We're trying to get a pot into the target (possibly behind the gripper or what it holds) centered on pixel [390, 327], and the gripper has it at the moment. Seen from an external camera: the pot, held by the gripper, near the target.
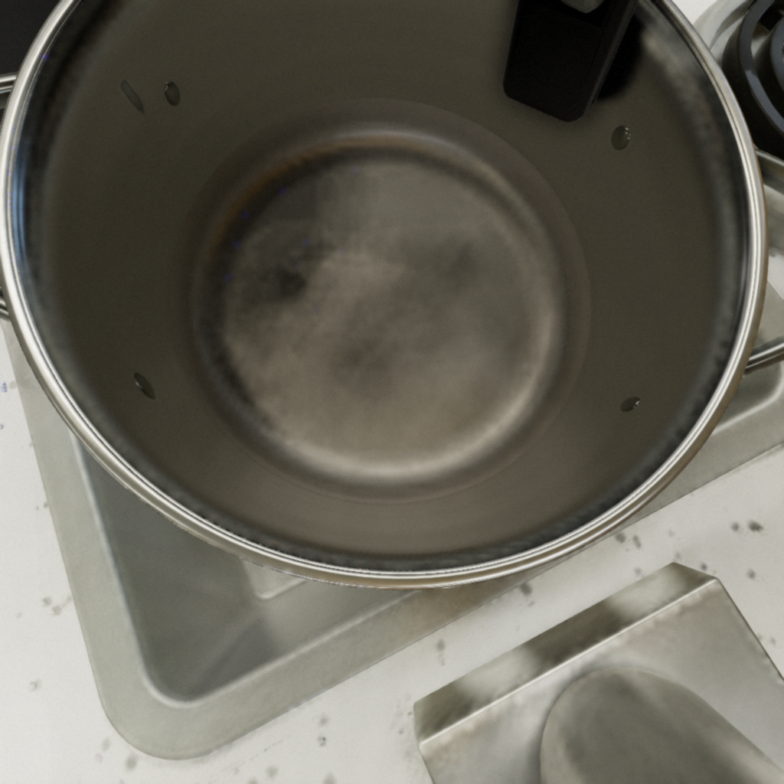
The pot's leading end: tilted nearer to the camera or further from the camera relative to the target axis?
further

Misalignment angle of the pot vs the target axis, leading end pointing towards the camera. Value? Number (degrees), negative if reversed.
-7.0

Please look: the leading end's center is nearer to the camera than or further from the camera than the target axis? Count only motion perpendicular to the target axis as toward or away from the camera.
further

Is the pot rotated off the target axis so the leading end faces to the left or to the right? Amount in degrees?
left, 6.0°
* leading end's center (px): [386, 306]
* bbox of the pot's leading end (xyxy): [216, 156, 543, 473]
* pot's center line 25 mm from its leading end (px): [393, 273]
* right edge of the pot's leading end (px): [542, 298]
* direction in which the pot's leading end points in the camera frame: [-0.09, 0.13, 0.99]
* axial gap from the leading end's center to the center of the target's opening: 14.2 mm
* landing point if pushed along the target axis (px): [387, 324]
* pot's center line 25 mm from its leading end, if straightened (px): [381, 263]
